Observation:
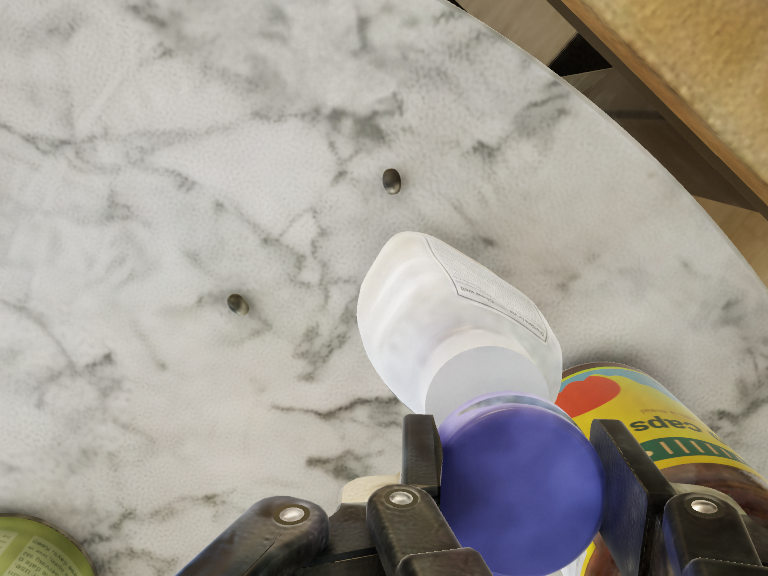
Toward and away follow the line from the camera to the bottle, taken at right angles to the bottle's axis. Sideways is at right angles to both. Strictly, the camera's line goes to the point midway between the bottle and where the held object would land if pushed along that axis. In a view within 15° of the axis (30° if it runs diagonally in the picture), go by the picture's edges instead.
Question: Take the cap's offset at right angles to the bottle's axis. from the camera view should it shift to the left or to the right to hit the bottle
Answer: to the right
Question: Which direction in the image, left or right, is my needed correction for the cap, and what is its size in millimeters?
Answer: Right, 1.6 mm
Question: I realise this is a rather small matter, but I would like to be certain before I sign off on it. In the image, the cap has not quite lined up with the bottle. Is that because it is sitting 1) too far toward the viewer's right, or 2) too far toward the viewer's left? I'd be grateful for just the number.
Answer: 2
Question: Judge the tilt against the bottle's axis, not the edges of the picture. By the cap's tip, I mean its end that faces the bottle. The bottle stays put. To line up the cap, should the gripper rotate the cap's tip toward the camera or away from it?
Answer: Rotate the tip 7° toward the camera.
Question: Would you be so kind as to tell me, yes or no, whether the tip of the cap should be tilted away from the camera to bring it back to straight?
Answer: No
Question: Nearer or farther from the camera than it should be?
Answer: farther
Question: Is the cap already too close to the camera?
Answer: No
